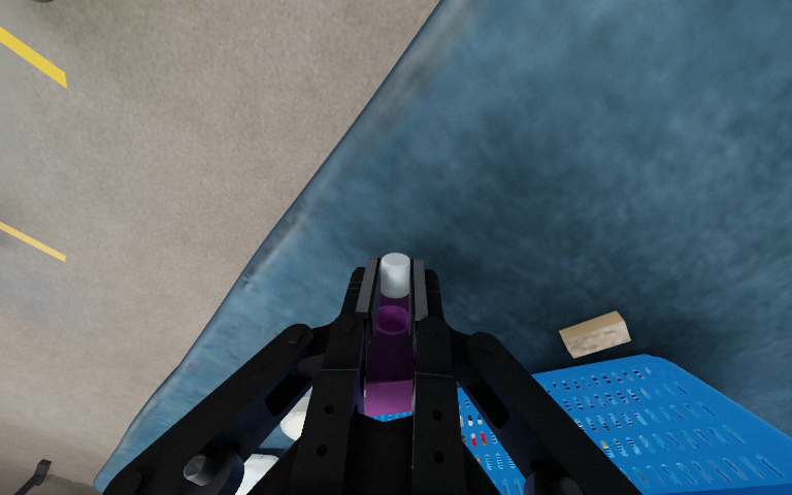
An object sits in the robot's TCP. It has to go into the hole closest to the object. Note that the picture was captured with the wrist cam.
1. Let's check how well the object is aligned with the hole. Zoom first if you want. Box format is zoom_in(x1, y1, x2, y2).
zoom_in(350, 220, 470, 340)
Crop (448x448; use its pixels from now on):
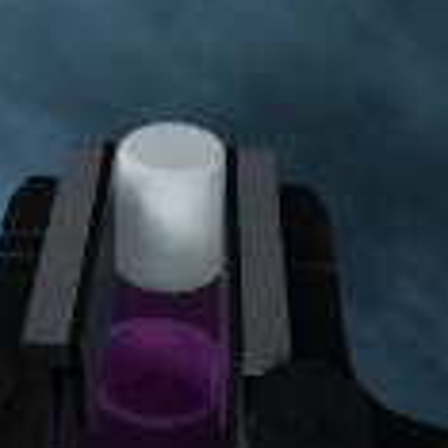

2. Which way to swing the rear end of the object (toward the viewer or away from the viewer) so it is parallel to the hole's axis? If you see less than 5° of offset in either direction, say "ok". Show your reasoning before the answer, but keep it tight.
If it were straight, the object would be seen about 51° from end-on
It's seen about 52° from end-on
Its rear end leans 52 - 51 = 1° away from the viewer, so its leading end points toward the viewer
Answer: ok

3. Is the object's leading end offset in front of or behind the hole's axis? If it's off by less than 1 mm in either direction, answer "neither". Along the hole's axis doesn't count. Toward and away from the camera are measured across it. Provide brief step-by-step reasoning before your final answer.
Leading end at (168, 256), hole at (157, 368)
Gap along the axis ≈ 24.9 mm
Pushed straight in, it lands at (158, 380)
Its miss has a component of 11.8 px toward the viewer
Scale that way ≈ 4.66 px/mm
Offset = 11.8 / 4.66 = 2.5 mm
Answer: In front

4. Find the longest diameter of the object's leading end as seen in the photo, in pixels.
112 px

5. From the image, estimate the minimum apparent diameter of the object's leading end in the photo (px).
69 px

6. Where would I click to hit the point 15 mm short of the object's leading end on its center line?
(172, 169)

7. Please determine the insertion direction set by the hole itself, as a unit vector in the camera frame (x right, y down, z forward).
[-0.06, 0.87, 0.49]

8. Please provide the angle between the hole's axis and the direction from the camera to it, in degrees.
45°

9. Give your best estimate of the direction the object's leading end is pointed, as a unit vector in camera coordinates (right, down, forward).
[-0.04, 0.88, 0.48]

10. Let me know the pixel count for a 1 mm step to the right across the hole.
6.2

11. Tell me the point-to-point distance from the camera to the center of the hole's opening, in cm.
15.8 cm

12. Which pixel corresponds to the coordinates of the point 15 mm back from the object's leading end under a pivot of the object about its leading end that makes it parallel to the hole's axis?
(175, 171)

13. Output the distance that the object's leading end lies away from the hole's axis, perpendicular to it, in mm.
2.5 mm
